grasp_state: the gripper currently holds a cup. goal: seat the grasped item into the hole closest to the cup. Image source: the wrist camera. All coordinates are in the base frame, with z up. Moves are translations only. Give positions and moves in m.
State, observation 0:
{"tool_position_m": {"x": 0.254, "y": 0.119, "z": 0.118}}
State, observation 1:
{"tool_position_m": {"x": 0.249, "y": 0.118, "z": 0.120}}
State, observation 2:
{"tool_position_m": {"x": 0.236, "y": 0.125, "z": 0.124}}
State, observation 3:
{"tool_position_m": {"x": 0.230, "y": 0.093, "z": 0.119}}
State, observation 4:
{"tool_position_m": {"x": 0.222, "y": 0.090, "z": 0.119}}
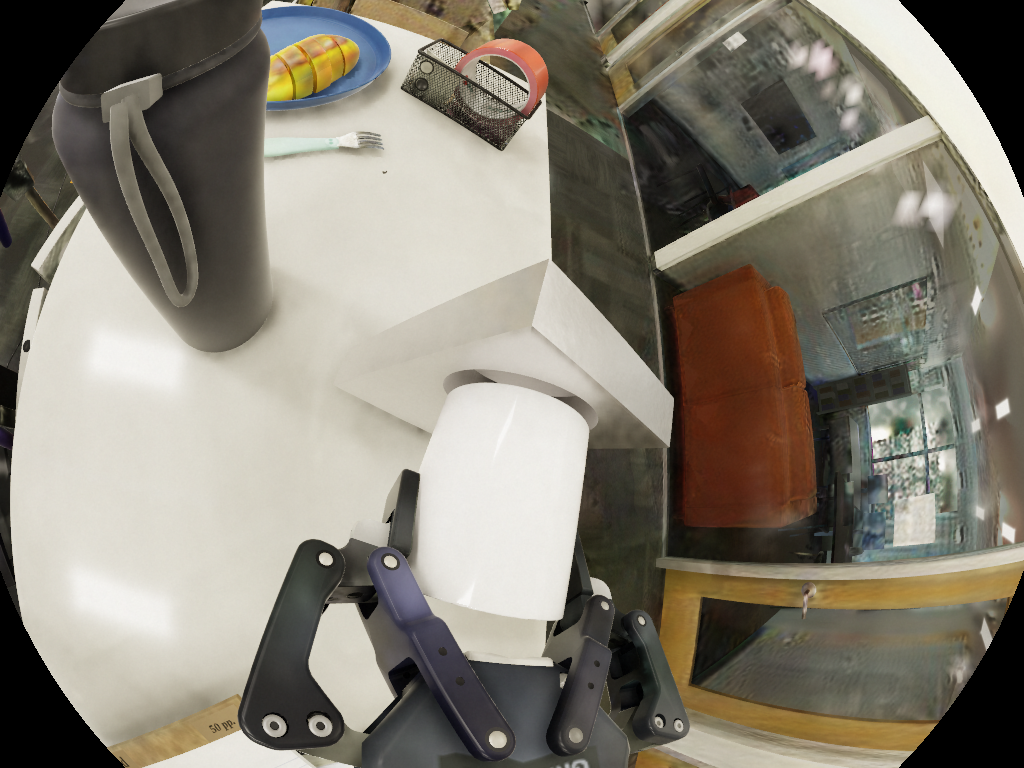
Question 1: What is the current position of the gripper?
{"x": 0.222, "y": 0.090, "z": 0.119}
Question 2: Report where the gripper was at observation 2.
{"x": 0.236, "y": 0.125, "z": 0.124}
